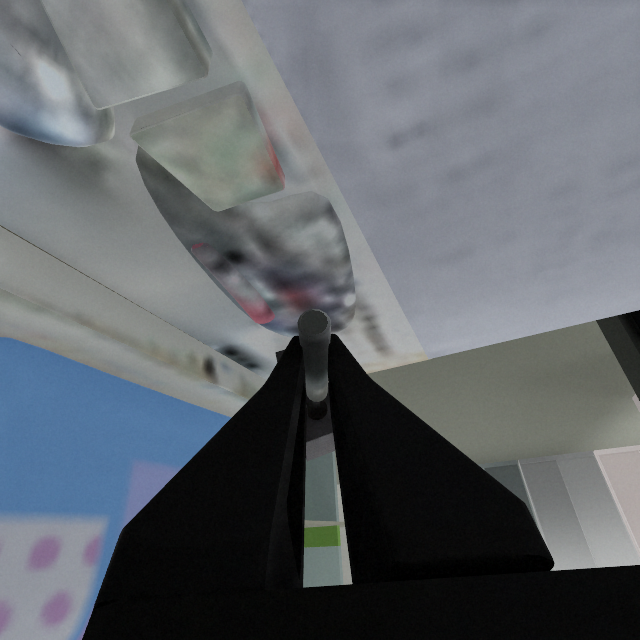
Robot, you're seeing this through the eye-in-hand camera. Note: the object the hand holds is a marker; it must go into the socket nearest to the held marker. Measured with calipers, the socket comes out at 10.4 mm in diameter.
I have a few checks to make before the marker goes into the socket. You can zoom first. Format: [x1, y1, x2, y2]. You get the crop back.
[260, 320, 360, 420]
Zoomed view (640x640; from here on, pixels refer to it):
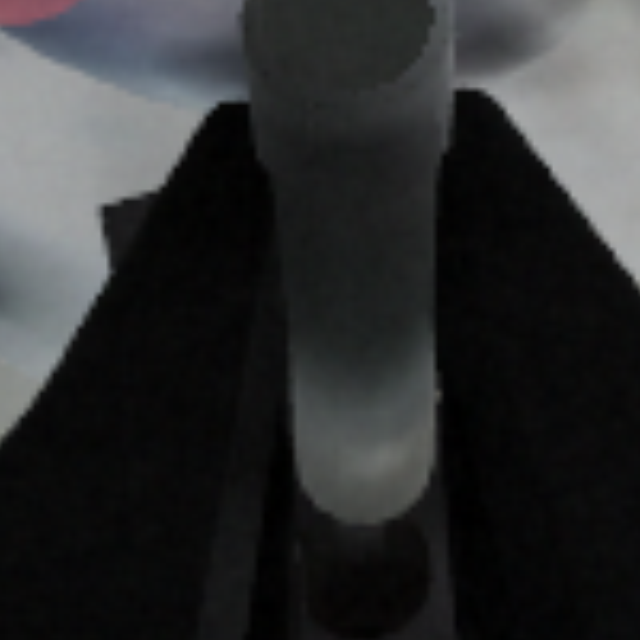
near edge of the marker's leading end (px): x=364, y=529
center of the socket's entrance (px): x=361, y=569
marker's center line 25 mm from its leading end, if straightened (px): x=364, y=307
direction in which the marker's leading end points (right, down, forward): [0.00, 0.47, 0.88]
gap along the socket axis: 15.3 mm

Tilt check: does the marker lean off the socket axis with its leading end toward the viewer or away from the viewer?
away
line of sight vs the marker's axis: 16°

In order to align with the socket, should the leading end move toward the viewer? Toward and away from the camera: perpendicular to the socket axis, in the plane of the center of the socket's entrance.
yes

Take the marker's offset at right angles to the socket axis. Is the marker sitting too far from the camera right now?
Yes
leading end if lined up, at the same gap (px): x=361, y=497
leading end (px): x=364, y=461
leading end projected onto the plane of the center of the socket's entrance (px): x=364, y=535
